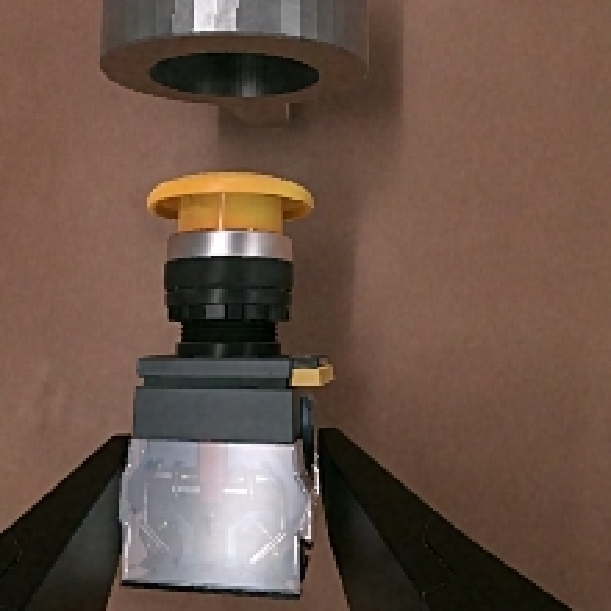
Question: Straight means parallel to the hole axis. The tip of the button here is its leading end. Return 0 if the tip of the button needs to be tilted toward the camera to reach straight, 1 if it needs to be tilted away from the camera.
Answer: 0
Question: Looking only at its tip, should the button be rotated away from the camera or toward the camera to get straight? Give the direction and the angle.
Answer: Toward the camera, 10°
